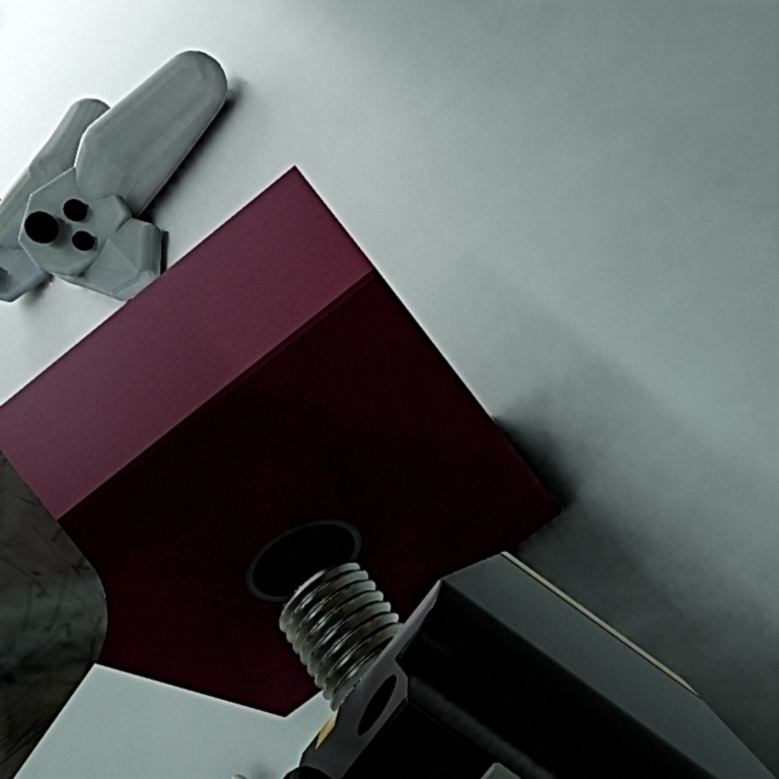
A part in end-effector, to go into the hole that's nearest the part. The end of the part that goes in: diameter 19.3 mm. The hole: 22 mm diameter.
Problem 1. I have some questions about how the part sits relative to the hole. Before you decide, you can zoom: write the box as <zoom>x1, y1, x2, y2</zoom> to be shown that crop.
<zoom>190, 420, 450, 680</zoom>
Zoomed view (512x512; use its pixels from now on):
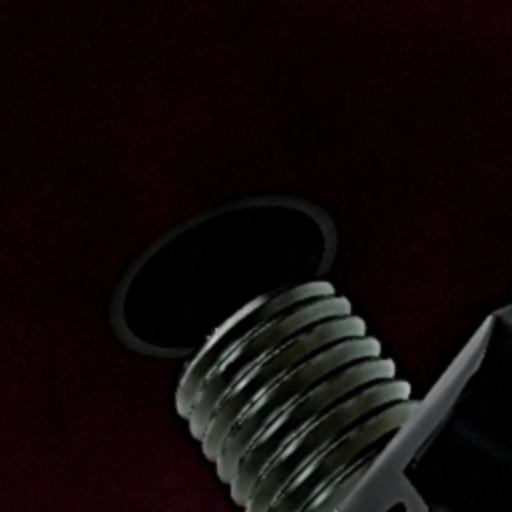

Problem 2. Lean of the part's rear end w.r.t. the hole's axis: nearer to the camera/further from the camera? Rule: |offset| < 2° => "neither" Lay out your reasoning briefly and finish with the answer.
If it were straight, the part would be seen about 59° from end-on
It's seen about 70° from end-on
Its rear end leans 70 - 59 = 11° further from the camera, so its leading end points nearer to the camera
Final answer: Further

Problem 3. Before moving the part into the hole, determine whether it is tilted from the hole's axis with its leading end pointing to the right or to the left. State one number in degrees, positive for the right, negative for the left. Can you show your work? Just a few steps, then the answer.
Leading end at (250, 337)
10 mm back along its center line: (306, 420)
If it were straight, that would be at (287, 423)
The difference has a component of 19.4 px to the right
At about 10.81 px/mm, that's 19.4 / 10.81 = 1.8 mm
Its rear end leans asin(1.8 / 10) = 10° that way, so its leading end points to the left
Final answer: -10

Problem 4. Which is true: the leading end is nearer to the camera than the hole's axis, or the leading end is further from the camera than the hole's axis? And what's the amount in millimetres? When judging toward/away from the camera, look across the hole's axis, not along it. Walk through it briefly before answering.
Leading end at (250, 337), hole at (226, 279)
Gap along the axis ≈ 9.0 mm
Pushed straight in, it lands at (219, 267)
Its miss has a component of 14.2 px nearer to the camera
Scale that way ≈ 5.45 px/mm
Offset = 14.2 / 5.45 = 2.6 mm
Final answer: 2.6 mm nearer

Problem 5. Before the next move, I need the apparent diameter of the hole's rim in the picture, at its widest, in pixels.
216

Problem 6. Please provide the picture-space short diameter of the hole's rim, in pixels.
118

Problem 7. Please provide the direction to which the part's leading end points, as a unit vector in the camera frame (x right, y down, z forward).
[-0.59, -0.65, 0.48]

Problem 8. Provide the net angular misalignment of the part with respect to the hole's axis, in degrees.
15
